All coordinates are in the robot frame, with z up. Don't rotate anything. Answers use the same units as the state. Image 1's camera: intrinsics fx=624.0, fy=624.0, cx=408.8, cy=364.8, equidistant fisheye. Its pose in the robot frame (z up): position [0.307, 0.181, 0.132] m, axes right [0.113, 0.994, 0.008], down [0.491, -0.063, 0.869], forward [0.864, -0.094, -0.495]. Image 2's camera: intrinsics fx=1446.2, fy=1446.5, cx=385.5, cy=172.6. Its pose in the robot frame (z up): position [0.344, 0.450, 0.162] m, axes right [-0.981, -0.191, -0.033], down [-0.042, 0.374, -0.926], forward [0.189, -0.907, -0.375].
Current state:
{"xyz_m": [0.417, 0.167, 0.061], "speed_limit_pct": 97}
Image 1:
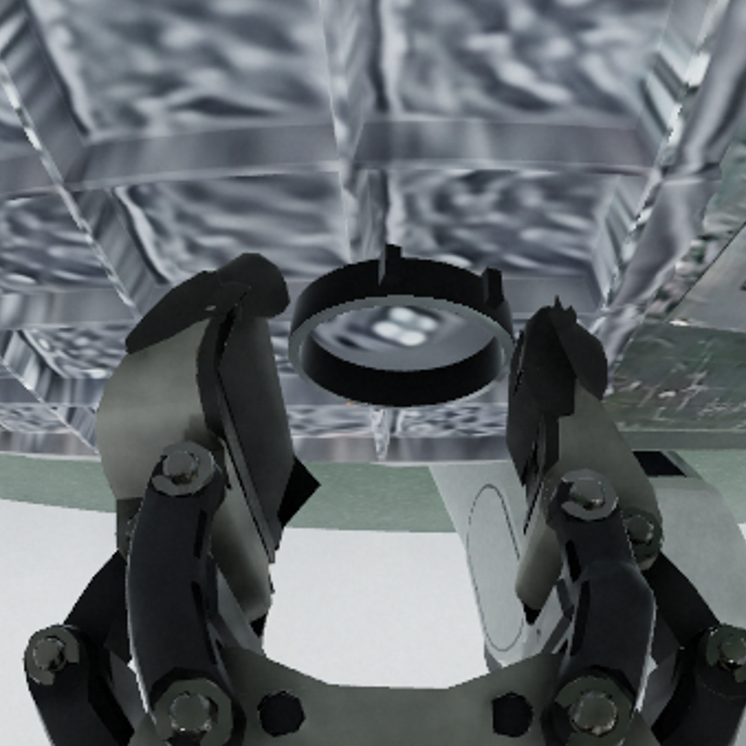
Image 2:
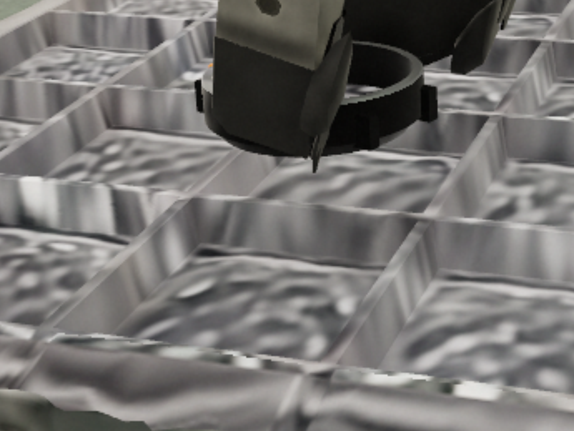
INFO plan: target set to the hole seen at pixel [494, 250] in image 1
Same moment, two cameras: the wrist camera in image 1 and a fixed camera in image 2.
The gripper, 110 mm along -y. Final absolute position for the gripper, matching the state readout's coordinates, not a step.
[0.417, 0.057, 0.061]
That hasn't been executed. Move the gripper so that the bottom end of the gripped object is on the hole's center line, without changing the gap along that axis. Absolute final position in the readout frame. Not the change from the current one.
[0.427, 0.189, 0.061]
